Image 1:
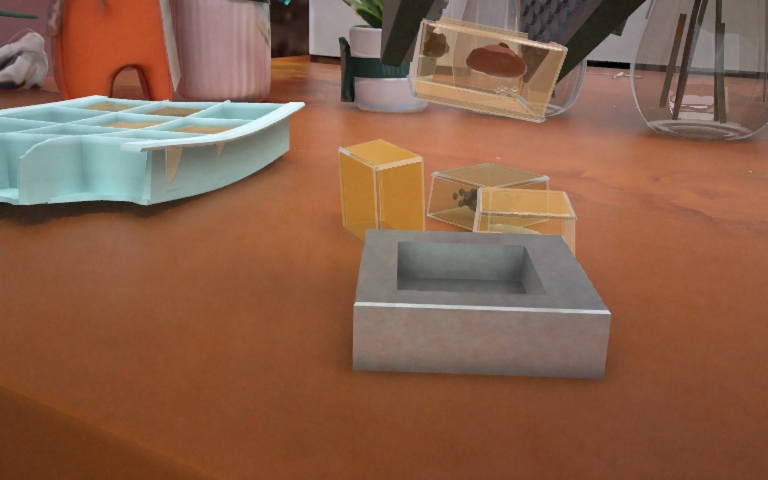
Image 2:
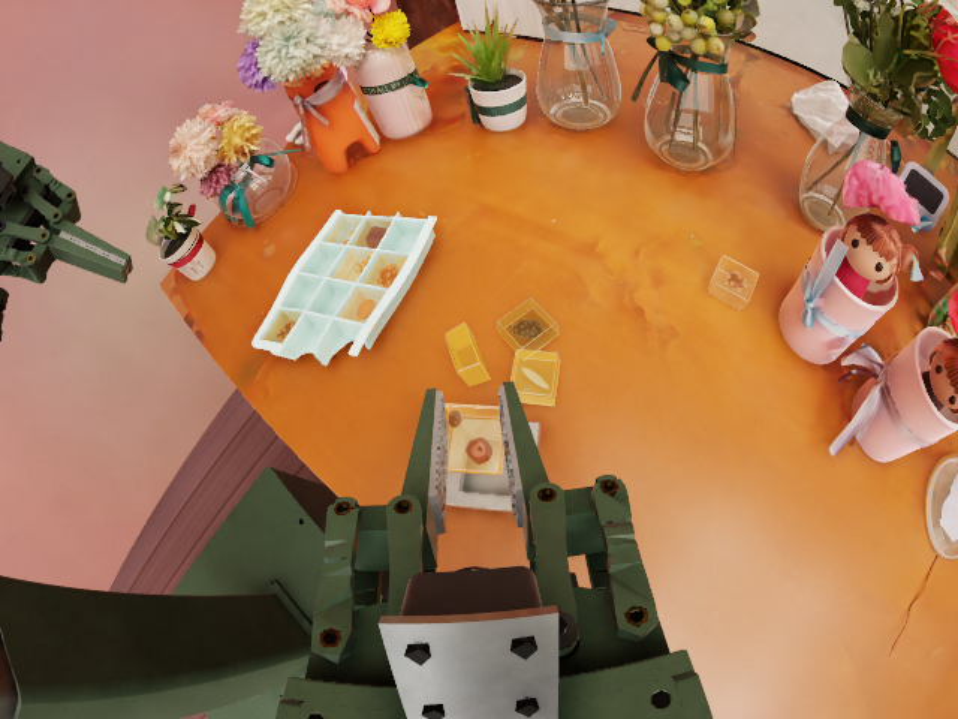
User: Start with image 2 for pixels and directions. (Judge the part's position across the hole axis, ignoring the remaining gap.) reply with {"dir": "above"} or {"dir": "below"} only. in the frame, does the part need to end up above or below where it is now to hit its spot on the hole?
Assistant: {"dir": "below"}
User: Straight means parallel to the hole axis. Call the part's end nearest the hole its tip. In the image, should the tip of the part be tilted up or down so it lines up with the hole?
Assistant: down
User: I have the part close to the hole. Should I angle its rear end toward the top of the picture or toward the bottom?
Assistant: Top
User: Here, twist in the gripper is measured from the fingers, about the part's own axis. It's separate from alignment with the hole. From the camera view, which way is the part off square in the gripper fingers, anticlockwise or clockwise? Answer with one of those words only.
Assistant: clockwise
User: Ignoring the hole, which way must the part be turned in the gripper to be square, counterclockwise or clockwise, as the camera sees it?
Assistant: It must be turned counterclockwise in the gripper.
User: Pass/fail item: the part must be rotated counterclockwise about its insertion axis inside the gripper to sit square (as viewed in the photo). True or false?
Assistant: True
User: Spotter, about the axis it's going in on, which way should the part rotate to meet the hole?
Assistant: Clockwise
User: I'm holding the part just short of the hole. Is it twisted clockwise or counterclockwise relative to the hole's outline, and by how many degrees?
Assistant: Counterclockwise, 2 degrees.
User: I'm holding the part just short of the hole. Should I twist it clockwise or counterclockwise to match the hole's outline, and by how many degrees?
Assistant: Clockwise, 2 degrees.
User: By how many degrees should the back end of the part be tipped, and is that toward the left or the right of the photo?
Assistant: 9°, toward the left.
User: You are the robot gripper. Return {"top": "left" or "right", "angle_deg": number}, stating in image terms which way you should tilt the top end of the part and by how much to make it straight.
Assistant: {"top": "left", "angle_deg": 9}
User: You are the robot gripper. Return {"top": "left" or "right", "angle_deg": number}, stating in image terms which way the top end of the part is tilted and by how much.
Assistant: {"top": "right", "angle_deg": 9}
